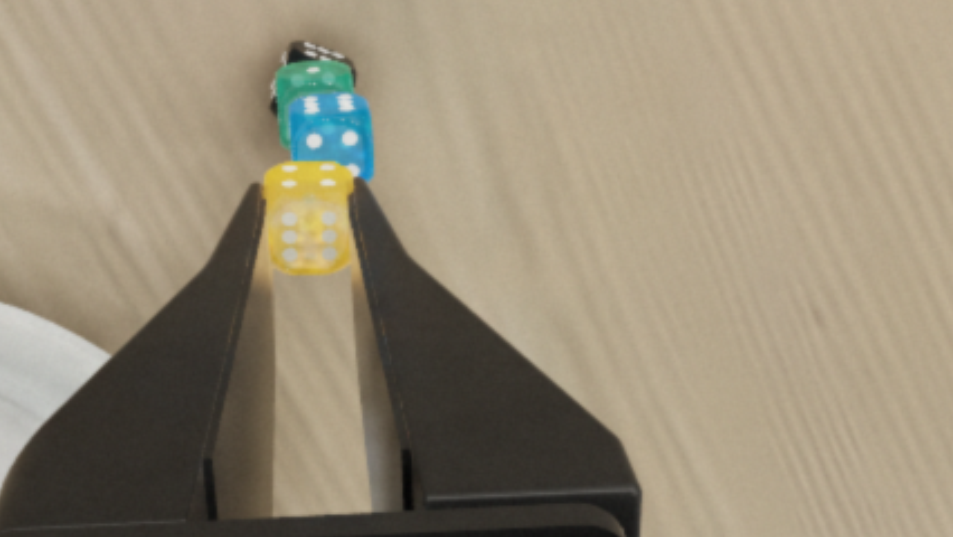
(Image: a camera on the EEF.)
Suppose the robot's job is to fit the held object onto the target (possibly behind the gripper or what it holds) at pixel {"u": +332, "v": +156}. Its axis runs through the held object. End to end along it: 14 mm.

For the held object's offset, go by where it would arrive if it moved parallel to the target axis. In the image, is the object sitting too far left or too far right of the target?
Left
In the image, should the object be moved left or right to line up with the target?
Right
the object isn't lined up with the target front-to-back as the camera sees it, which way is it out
back, away from the camera
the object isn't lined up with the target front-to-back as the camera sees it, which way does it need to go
forward, toward the camera
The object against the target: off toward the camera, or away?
away
